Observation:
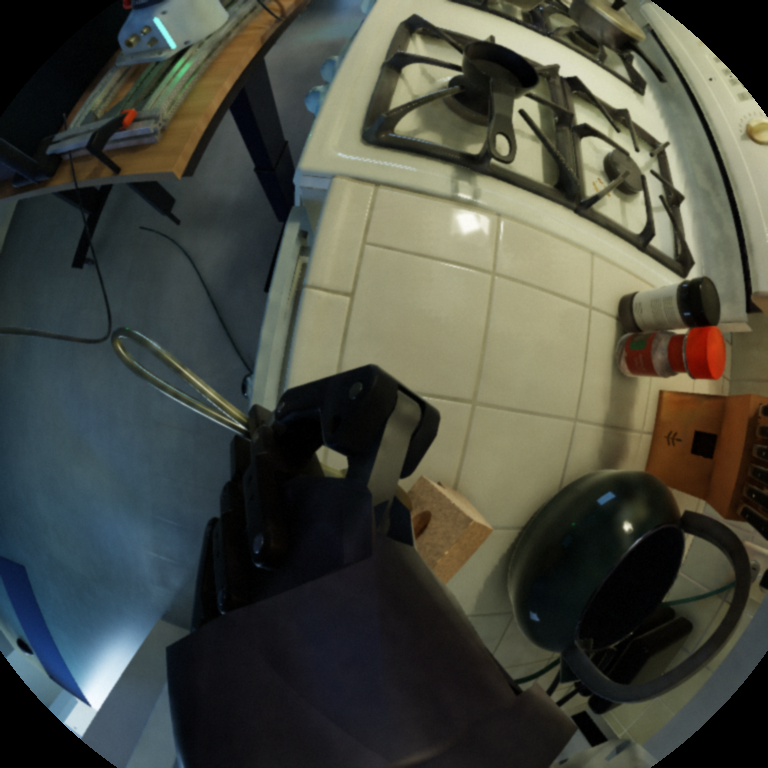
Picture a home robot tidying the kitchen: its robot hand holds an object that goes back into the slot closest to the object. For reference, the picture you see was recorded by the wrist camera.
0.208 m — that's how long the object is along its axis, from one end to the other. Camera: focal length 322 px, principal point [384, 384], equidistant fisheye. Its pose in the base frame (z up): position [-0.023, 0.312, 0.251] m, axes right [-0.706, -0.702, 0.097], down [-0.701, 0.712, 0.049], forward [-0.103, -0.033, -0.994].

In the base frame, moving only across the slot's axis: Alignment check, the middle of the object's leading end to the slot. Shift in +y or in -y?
+y

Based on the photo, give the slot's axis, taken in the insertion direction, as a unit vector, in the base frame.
[-0.84, -0.07, -0.53]

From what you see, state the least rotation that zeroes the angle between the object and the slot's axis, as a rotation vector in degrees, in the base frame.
[5, -19, -5]

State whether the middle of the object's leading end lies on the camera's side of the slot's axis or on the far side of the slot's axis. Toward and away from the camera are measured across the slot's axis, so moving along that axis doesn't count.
far side

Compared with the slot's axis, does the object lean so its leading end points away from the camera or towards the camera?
towards

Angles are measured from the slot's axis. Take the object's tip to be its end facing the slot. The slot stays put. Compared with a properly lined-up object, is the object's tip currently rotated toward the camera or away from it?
The tip is rotated 20° toward the camera.

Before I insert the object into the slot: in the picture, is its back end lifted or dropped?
Lifted

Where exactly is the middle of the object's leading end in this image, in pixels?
[409, 515]

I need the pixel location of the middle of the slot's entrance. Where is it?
[412, 530]

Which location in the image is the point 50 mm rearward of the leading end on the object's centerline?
[345, 484]

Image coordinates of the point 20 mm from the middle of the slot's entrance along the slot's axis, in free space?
[395, 524]

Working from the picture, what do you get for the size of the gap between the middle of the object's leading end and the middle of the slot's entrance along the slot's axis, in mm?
5 mm

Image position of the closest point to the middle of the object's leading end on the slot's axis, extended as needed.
[408, 528]

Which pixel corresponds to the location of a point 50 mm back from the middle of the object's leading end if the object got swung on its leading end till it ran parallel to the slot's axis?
[359, 495]

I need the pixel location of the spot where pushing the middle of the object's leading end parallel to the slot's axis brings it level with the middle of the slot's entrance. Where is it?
[414, 517]
